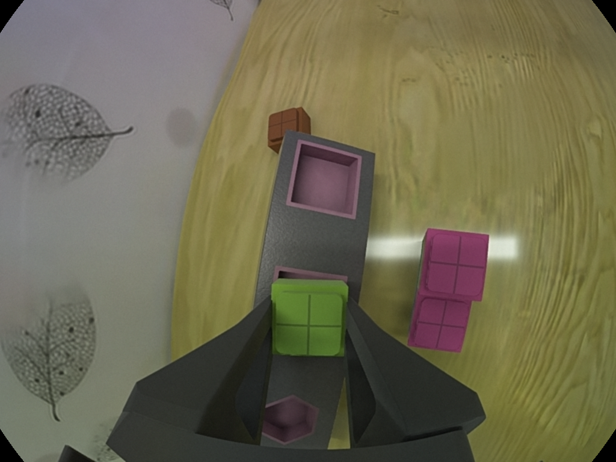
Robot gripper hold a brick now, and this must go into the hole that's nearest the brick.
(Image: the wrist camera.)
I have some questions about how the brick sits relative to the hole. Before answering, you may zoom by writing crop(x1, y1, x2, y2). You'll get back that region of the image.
crop(250, 240, 390, 380)
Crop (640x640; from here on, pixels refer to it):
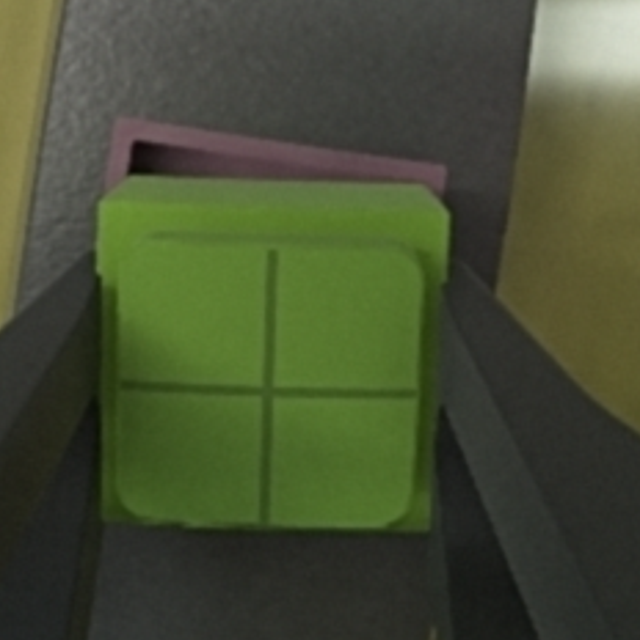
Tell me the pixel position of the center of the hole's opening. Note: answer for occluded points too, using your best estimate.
(260, 312)
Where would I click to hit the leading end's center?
(271, 325)
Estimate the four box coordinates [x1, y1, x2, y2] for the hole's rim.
[86, 138, 427, 466]
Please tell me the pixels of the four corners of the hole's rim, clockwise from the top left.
(132, 138), (427, 181), (380, 466), (86, 440)
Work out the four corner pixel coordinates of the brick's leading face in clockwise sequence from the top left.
(127, 175), (425, 184), (411, 462), (124, 453)
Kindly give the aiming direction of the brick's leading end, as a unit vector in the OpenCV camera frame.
[0.02, 0.07, 1.00]
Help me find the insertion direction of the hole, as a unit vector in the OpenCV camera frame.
[-0.23, 0.11, 0.97]
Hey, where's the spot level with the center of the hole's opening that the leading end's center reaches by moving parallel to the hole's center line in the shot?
(257, 313)
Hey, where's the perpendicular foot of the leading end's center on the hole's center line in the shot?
(275, 323)
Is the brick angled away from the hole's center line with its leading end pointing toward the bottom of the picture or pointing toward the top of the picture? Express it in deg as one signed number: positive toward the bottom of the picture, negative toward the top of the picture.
-3
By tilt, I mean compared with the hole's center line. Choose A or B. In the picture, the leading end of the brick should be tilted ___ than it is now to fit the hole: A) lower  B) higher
A
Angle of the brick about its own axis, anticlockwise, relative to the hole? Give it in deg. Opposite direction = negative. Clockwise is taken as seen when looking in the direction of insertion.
8
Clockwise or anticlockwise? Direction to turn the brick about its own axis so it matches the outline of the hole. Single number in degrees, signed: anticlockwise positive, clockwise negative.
-8
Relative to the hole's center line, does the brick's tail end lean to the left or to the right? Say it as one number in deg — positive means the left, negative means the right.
14
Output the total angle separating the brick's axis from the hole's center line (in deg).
15 deg
